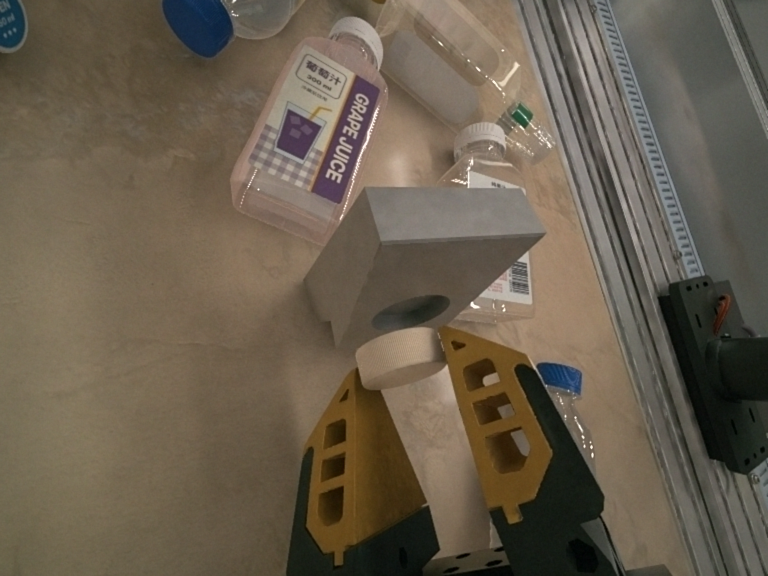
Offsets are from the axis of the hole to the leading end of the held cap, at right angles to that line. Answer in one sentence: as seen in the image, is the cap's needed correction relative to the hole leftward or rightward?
Its needed correction is rightward.
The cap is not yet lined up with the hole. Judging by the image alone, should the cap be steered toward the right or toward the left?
Toward the right
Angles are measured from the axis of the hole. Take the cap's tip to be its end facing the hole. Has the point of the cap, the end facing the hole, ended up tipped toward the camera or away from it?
Away from it
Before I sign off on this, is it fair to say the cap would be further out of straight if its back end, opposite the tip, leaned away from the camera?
No
